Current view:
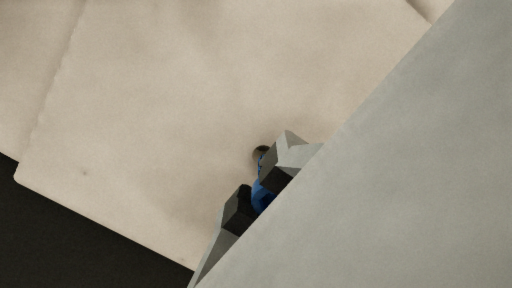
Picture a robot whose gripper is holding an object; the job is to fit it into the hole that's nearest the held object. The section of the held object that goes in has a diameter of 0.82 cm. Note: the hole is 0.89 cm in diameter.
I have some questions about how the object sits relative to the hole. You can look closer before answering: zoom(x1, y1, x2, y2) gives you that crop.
zoom(210, 140, 310, 240)
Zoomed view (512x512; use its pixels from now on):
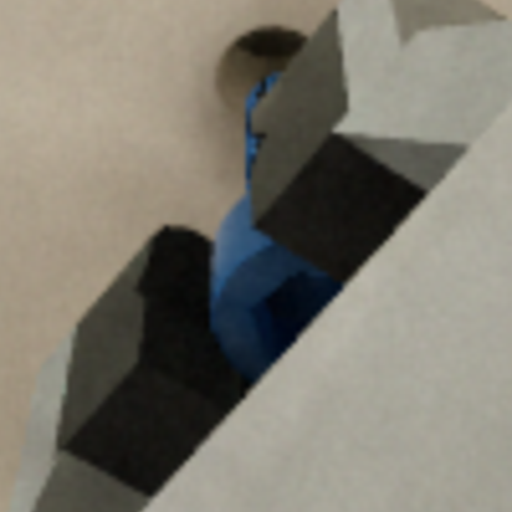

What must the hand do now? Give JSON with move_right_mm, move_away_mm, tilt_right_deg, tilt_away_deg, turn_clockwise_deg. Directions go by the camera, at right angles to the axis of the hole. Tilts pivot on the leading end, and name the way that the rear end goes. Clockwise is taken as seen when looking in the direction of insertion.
{"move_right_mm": -1.7, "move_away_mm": -2.0, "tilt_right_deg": -1, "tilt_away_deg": 0, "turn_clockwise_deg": 0}
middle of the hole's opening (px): (273, 80)
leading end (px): (295, 113)
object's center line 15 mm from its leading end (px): (305, 211)
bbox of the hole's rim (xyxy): [218, 30, 327, 128]
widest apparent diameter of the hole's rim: 110 px
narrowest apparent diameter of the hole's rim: 98 px
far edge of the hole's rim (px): (275, 129)
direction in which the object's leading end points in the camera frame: [-0.01, -0.41, 0.91]
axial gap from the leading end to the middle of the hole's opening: 2 mm
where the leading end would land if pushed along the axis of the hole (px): (295, 101)
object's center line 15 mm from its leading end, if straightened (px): (301, 211)
